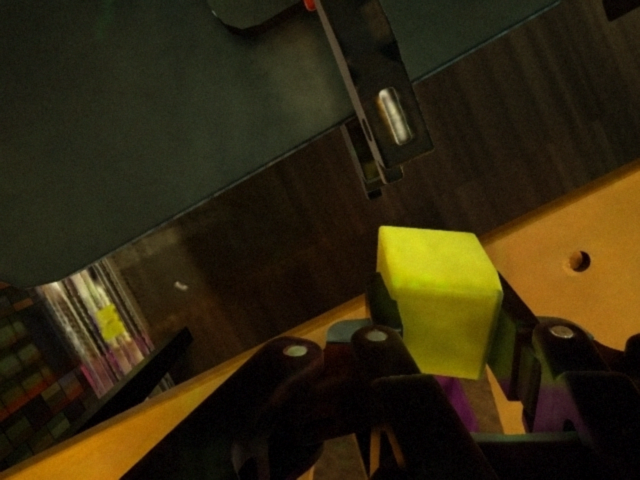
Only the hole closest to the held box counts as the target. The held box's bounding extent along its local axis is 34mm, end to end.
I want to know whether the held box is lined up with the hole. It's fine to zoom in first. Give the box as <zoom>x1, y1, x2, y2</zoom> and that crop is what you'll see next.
<zoom>260, 180, 560, 480</zoom>
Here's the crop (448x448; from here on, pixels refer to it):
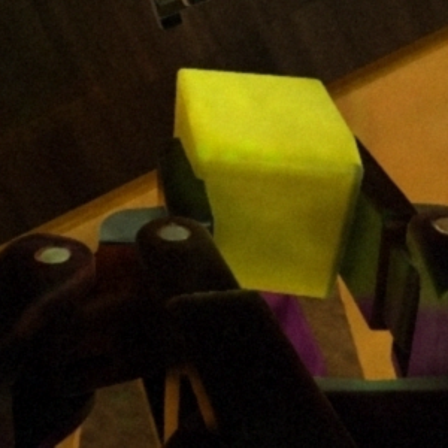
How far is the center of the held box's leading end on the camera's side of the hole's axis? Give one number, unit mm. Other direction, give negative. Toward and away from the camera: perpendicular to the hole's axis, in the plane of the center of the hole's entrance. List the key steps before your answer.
Leading end at [245, 242], hole at [237, 336]
Gap along the axis ≈ 25.3 mm
Pushed straight in, it lands at [238, 330]
Its miss has a component of 5.8 px farther from the camera
Scale that way ≈ 3.18 px/mm
Offset = 5.8 / 3.18 = 1.8 mm
Answer: -1.8
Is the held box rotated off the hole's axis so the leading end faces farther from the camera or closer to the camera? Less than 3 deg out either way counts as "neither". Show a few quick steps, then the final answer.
Leading end at [245, 242]
30 mm back along its center line: [261, 131]
If it were straight, that would be at [254, 119]
The difference has a component of 10.2 px closer to the camera
At about 2.54 px/mm, that's 10.2 / 2.54 = 4.0 mm
Its tail end leans asin(4.0 / 30) = 8° that way, so its leading end points farther from the camera
Answer: farther
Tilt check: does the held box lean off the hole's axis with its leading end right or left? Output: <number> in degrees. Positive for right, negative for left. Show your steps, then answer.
Leading end at [245, 242]
30 mm back along its center line: [261, 131]
If it were straight, that would be at [254, 119]
The difference has a component of 7.1 px right
At about 5.29 px/mm, that's 7.1 / 5.29 = 1.3 mm
Its tail end leans asin(1.3 / 30) = 2° that way, so its leading end points left
Answer: -2
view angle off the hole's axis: 46 deg
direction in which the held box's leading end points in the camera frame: [0.01, 0.82, 0.58]
